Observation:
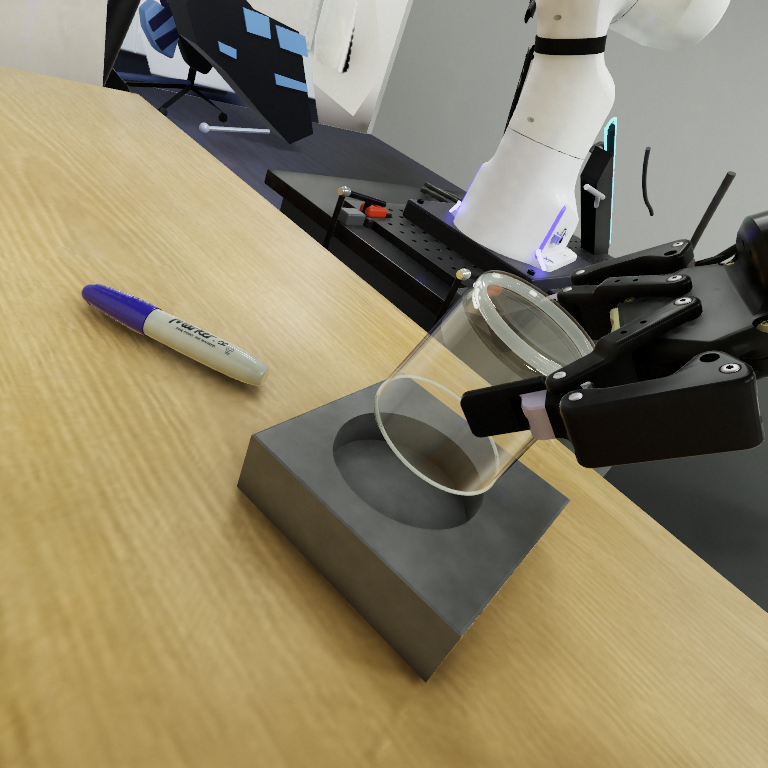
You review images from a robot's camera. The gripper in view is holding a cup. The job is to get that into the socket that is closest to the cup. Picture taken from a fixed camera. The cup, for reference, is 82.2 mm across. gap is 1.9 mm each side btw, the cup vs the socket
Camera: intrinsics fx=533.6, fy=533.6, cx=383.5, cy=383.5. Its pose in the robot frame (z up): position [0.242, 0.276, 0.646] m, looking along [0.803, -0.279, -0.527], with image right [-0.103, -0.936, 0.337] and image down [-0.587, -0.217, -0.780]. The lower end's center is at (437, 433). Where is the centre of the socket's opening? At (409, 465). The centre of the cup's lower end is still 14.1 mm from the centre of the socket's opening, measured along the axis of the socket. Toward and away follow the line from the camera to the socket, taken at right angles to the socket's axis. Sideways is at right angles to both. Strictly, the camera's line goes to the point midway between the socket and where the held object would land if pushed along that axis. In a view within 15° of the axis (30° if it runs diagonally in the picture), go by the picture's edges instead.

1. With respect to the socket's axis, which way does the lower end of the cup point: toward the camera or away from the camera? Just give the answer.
Away
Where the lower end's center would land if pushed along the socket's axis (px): (427, 451)
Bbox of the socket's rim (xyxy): [332, 412, 483, 529]

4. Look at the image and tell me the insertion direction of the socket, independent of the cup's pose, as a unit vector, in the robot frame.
[0.00, 0.00, -1.00]
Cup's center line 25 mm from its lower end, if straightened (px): (455, 398)

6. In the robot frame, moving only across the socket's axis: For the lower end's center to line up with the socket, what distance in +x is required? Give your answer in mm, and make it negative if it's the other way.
-14.5

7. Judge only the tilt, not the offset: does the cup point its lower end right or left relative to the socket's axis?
Left
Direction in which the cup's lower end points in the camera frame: [-0.50, 0.65, 0.57]

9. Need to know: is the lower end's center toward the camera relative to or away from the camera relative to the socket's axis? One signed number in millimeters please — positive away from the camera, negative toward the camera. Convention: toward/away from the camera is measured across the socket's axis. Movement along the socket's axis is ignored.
+19.0

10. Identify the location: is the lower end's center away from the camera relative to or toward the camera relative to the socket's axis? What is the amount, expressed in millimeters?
19.0 mm away

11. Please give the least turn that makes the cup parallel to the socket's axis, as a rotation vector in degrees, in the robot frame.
[-10, 7, 0]
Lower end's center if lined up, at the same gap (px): (419, 446)

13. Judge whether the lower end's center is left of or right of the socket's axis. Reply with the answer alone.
Right
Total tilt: 12°
